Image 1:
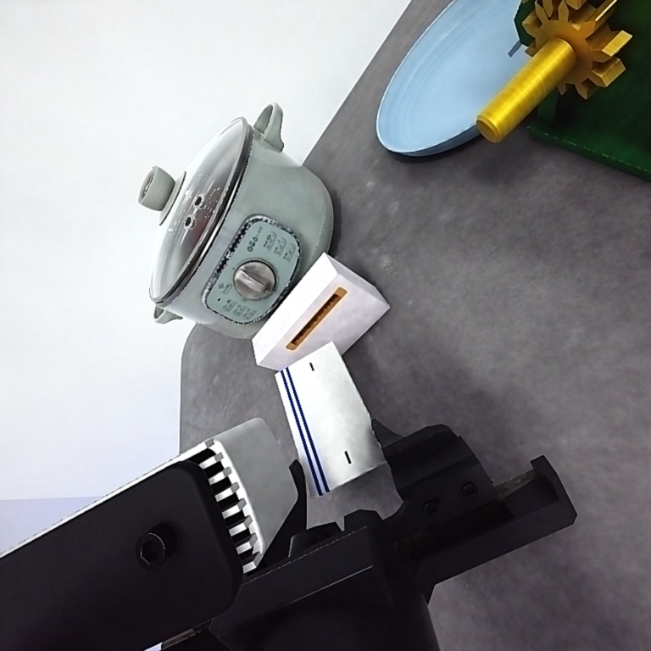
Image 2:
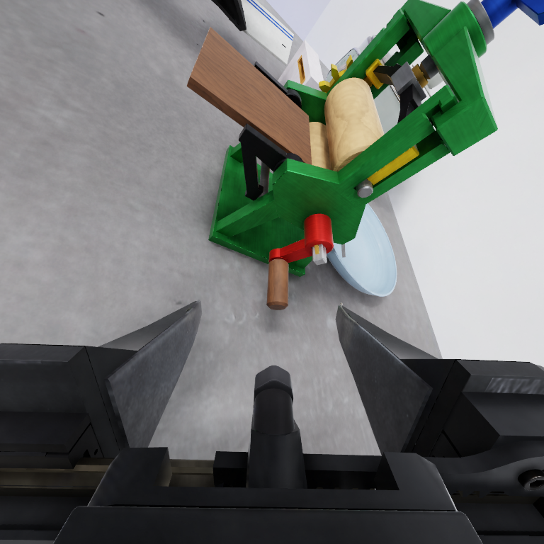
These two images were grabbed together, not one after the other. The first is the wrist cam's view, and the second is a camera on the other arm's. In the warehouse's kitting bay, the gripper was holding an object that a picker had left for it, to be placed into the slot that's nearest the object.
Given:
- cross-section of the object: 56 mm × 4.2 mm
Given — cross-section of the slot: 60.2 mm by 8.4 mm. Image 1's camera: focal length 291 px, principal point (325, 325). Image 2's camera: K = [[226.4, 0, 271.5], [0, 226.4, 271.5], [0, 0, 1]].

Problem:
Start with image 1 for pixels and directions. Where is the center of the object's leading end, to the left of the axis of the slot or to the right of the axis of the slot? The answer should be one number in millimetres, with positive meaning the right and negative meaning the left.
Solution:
-20.0
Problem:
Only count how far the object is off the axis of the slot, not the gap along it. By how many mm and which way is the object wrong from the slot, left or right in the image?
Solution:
20.0 mm left
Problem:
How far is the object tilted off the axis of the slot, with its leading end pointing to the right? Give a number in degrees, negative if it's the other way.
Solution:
-1
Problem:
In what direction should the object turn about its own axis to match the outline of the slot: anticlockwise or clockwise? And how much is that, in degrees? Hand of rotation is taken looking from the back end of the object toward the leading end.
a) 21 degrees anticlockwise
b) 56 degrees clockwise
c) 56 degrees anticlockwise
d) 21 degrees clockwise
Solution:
a
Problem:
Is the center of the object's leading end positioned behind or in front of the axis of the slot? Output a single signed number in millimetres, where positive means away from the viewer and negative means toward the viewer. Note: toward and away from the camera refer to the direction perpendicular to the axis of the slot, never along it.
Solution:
12.8
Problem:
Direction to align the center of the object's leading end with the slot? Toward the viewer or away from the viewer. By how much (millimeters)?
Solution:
toward, 12.8 mm
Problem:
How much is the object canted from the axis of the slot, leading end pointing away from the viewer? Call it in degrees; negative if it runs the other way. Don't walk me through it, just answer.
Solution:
-6
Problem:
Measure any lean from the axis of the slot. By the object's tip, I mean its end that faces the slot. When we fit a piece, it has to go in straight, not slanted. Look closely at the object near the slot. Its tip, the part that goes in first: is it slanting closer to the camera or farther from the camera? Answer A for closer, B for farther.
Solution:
A
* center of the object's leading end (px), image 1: (304, 358)
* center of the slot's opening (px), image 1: (315, 320)
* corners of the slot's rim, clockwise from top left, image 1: (334, 293), (341, 297), (297, 345), (290, 342)
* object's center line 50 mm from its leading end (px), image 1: (325, 413)
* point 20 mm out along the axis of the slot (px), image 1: (322, 337)
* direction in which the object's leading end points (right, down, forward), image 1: [-0.35, -0.72, 0.61]
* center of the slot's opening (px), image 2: (301, 69)
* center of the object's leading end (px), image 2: (290, 50)
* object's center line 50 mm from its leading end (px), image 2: (262, 26)
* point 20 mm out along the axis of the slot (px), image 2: (291, 60)
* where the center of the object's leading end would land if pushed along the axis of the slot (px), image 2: (300, 61)
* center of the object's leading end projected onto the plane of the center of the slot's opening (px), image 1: (297, 339)
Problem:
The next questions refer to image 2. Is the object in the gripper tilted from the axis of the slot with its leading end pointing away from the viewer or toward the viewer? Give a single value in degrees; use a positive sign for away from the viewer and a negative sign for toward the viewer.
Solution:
-4
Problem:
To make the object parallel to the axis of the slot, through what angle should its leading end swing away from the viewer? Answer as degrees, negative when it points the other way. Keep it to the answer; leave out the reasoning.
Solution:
4
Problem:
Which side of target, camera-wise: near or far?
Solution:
Far.
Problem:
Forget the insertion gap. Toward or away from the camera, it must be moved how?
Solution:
Toward the camera
